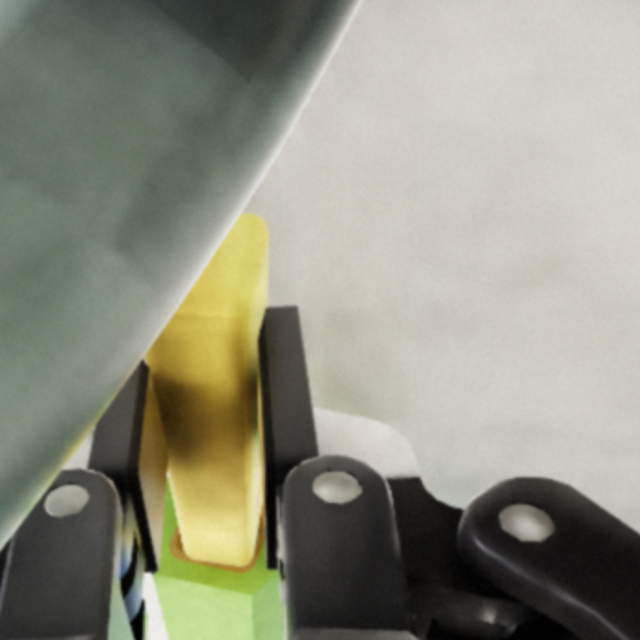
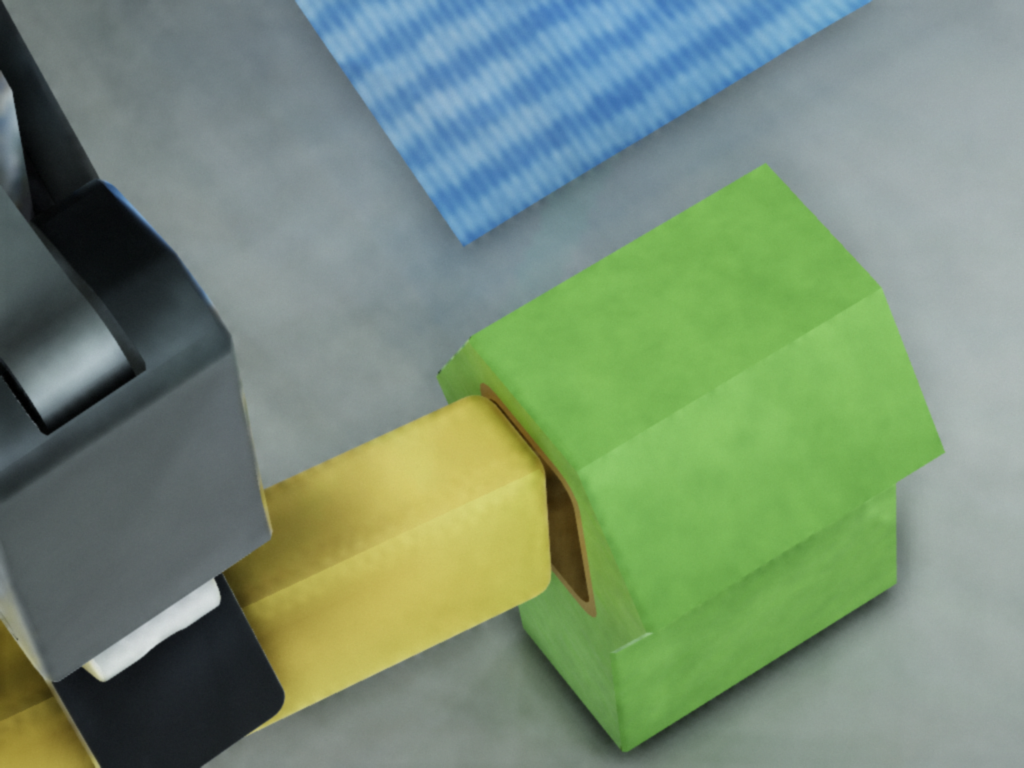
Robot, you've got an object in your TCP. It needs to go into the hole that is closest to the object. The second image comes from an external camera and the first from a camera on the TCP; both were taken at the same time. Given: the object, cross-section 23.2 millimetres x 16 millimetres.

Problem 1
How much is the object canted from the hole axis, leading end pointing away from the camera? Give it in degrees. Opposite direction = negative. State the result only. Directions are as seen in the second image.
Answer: 5
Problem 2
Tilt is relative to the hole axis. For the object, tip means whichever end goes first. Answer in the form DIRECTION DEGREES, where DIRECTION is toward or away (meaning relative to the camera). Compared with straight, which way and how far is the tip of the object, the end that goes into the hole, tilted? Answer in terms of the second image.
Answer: away 5
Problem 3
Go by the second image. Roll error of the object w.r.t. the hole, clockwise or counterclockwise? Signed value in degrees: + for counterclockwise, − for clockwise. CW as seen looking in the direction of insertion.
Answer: 5
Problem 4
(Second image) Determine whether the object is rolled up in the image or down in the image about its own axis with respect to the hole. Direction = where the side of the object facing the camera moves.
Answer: up
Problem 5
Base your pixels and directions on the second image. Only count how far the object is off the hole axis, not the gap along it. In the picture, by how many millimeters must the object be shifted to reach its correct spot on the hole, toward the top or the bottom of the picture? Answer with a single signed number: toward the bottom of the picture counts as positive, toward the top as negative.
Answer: +2.4 mm
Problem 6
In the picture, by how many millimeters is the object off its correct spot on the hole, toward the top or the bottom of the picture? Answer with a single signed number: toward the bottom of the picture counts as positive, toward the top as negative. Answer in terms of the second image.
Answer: -2.4 mm
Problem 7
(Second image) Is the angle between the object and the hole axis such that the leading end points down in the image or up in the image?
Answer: down
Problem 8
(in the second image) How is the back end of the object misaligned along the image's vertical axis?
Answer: Tilted up
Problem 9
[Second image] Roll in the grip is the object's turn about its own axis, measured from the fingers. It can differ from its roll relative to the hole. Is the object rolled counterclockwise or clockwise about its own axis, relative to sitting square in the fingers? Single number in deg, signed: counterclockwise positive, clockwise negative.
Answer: -11
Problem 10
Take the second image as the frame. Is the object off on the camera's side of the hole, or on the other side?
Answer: the camera's side
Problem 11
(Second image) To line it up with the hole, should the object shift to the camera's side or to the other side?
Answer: the other side
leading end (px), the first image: [225, 523]
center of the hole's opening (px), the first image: [224, 516]
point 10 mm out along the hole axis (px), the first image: [222, 489]
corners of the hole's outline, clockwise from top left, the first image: [203, 471], [274, 483], [249, 567], [172, 551]
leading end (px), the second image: [523, 487]
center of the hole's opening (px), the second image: [538, 501]
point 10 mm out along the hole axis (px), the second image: [467, 544]
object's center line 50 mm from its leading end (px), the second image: [141, 666]
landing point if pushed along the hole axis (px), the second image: [531, 481]
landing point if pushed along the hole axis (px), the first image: [225, 526]
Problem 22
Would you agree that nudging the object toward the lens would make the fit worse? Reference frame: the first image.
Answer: Yes
